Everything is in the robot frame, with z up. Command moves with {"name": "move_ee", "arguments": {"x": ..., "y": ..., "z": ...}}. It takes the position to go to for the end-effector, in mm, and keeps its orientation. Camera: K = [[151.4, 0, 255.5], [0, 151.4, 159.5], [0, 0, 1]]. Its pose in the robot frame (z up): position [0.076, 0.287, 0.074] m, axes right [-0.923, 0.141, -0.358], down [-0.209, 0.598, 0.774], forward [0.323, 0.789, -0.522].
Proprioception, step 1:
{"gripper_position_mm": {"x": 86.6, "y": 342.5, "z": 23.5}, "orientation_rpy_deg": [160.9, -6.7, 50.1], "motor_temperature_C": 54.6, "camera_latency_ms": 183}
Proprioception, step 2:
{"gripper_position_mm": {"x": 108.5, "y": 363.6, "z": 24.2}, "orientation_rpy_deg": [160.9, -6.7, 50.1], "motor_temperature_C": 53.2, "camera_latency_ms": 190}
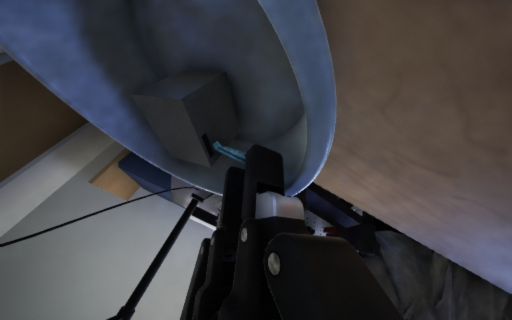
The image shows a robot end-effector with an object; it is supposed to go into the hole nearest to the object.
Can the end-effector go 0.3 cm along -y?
{"name": "move_ee", "arguments": {"x": 108.5, "y": 360.6, "z": 24.2}}

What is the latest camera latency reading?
190 ms

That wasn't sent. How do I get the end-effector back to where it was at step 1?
{"name": "move_ee", "arguments": {"x": 86.6, "y": 342.5, "z": 23.5}}

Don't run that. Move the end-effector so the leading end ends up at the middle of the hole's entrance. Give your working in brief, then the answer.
Now at {"x": 108.5, "y": 363.6, "z": 24.2}
Move by {"x": 2.8, "y": -0.5, "z": 2.4}
x: 108.5 + 2.8 = 111.3
y: 363.6 - 0.5 = 363.1
z: 24.2 + 2.4 = 26.6
Answer: {"name": "move_ee", "arguments": {"x": 111.3, "y": 363.1, "z": 26.6}}
